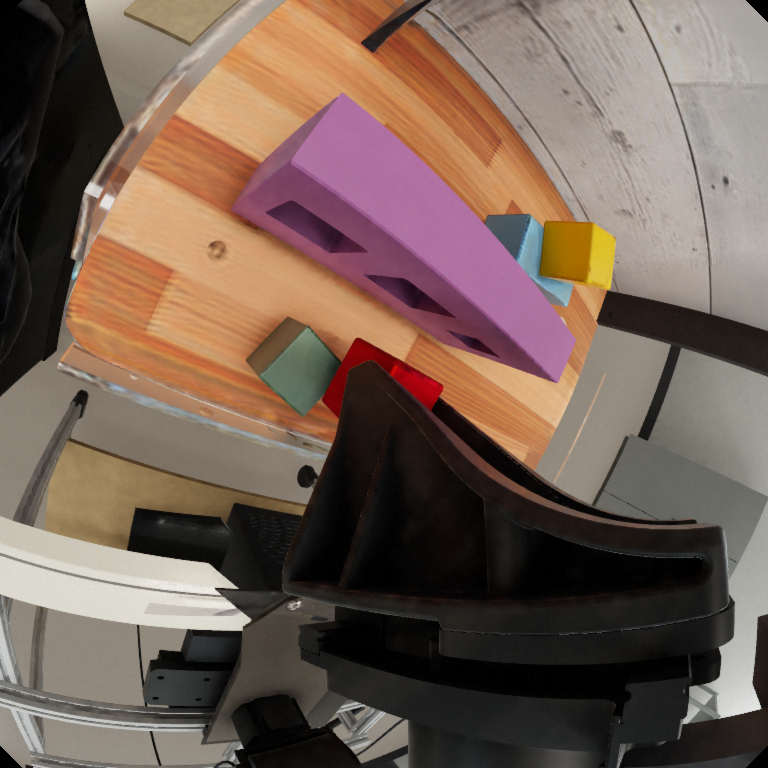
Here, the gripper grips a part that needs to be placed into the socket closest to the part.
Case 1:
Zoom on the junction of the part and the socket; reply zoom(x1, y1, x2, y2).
zoom(350, 210, 600, 460)
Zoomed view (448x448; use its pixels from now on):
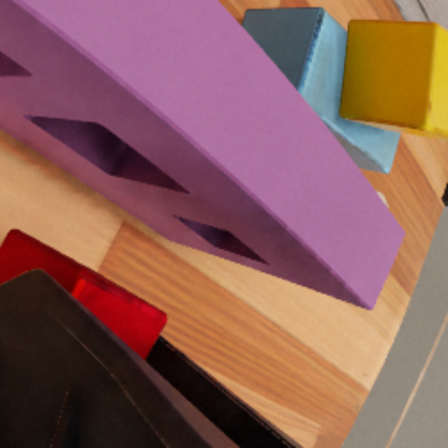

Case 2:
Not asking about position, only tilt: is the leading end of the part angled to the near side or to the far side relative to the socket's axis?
near side

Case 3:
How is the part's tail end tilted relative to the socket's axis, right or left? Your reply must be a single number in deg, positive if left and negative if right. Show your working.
Leading end at (91, 269)
10 mm back along its center line: (68, 309)
If it were straight, that would be at (70, 310)
The difference has a component of 1.9 px left
At about 4.59 px/mm, that's 1.9 / 4.59 = 0.4 mm
Its tail end leans asin(0.4 / 10) = 2° that way, so its leading end points right
So: 2

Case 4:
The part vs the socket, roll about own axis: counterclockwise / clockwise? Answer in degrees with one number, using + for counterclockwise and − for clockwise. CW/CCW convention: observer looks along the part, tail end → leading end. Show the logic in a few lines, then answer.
Across its leading end, its midline runs from (44, 244) to (131, 292)
Matched to the socket, that would run from (42, 243) to (133, 293)
So it's rolled about 3° clockwise
So: -3

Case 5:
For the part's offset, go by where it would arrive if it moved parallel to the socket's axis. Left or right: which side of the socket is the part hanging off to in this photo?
right

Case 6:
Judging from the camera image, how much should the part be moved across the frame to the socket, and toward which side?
9.2 mm toward the left

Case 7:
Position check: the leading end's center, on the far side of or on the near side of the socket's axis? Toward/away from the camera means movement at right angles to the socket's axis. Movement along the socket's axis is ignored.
near side
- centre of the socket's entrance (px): (104, 152)
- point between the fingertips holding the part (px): (69, 300)
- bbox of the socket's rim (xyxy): [20, 114, 192, 194]
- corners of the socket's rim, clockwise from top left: (20, 114), (99, 122), (192, 194), (108, 175)
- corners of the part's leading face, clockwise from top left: (9, 224), (94, 270), (173, 316), (86, 268)
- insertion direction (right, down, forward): [0.45, -0.89, -0.03]
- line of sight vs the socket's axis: 77 degrees
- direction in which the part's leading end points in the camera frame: [0.49, -0.87, -0.09]
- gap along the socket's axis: 25.9 mm
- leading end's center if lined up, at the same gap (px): (53, 252)
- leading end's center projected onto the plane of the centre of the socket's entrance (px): (143, 166)
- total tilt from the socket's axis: 4 degrees
